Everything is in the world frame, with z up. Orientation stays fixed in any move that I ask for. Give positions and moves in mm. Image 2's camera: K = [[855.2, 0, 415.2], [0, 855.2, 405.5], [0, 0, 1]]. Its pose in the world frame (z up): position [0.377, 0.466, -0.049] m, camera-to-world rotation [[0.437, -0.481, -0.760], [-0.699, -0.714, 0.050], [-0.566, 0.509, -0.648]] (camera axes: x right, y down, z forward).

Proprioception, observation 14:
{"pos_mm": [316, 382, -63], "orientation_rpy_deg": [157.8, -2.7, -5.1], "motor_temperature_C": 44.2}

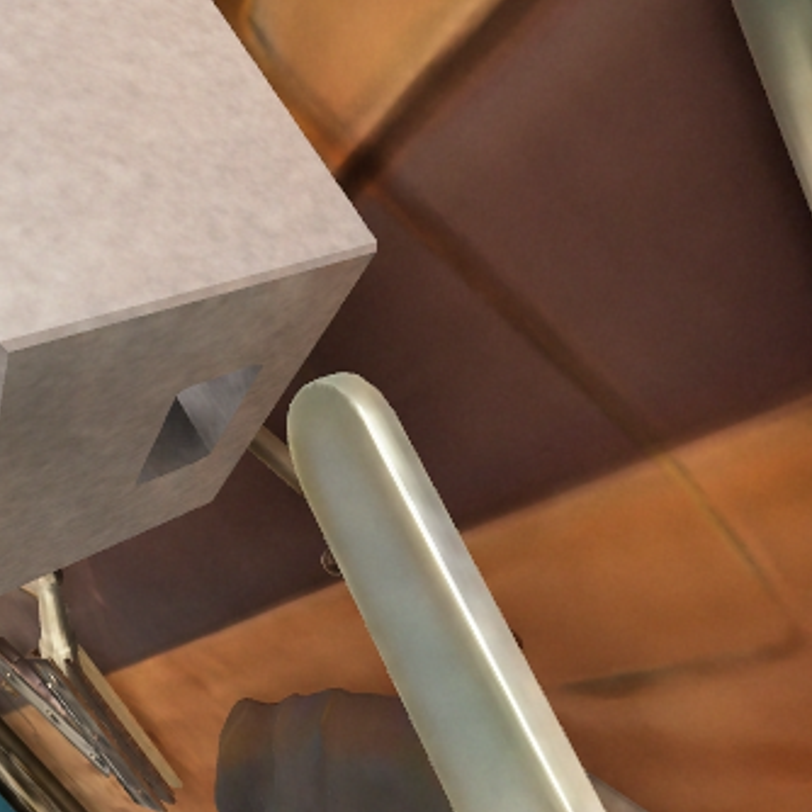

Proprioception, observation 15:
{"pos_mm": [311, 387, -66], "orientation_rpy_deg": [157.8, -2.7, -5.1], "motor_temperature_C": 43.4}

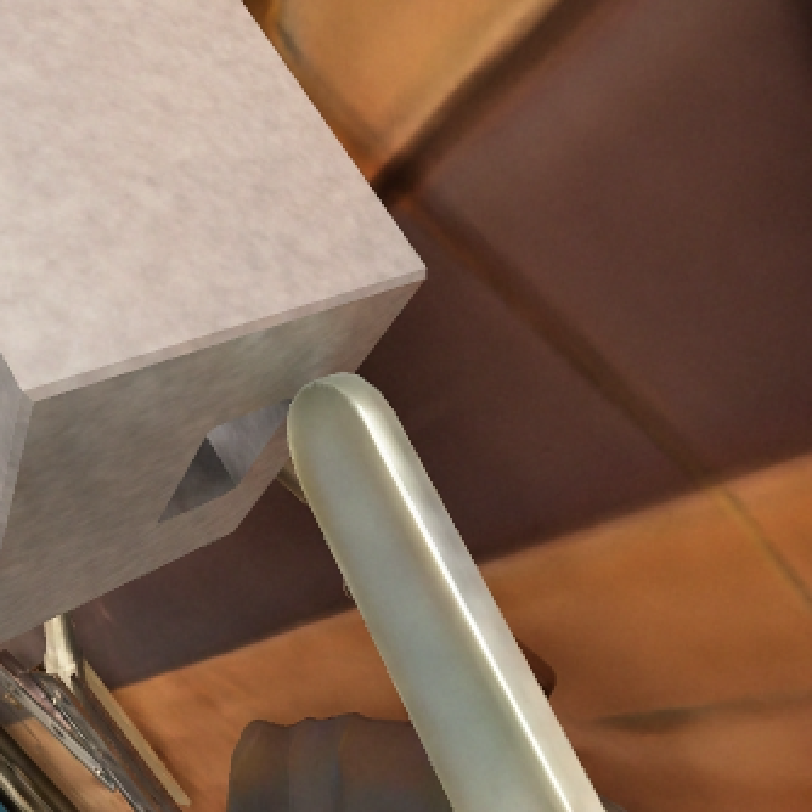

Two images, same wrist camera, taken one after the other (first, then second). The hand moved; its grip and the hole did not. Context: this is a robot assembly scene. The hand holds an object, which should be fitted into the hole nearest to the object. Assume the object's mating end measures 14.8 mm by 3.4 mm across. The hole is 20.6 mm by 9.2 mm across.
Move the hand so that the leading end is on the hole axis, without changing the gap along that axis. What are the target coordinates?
[298, 388, -62]
